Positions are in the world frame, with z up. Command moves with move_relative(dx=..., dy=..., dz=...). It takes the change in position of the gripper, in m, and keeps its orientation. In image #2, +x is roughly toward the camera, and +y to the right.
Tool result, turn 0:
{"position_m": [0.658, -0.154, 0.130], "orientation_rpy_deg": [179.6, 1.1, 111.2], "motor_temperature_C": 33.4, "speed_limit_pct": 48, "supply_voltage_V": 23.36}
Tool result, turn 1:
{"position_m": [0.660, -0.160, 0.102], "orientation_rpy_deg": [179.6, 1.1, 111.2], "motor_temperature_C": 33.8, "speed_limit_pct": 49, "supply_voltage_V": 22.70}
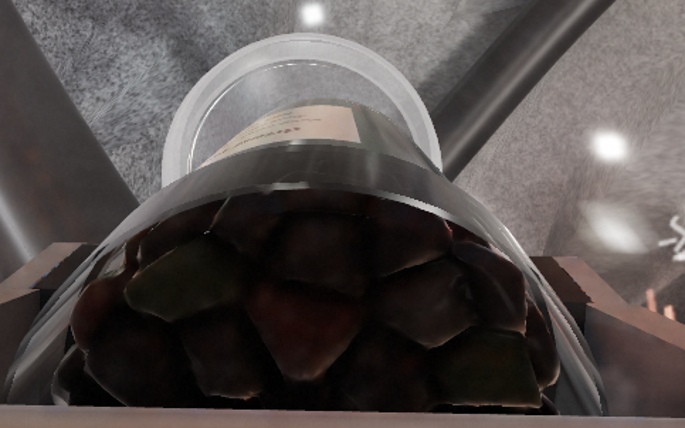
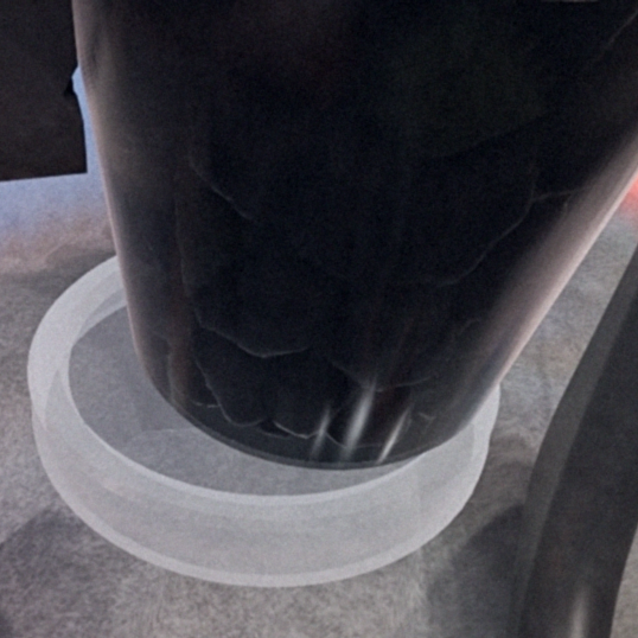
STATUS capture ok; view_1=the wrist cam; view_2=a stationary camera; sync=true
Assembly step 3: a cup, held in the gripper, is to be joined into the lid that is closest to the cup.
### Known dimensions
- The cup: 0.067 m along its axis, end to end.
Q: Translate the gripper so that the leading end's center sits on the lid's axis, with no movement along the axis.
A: move_relative(dx=-0.002, dy=-0.007, dz=0.000)
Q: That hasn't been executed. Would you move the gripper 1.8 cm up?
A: move_relative(dx=0.000, dy=0.000, dz=0.018)
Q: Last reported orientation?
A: [179.6, 1.1, 111.2]
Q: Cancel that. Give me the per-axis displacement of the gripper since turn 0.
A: [0.002, -0.006, -0.028]
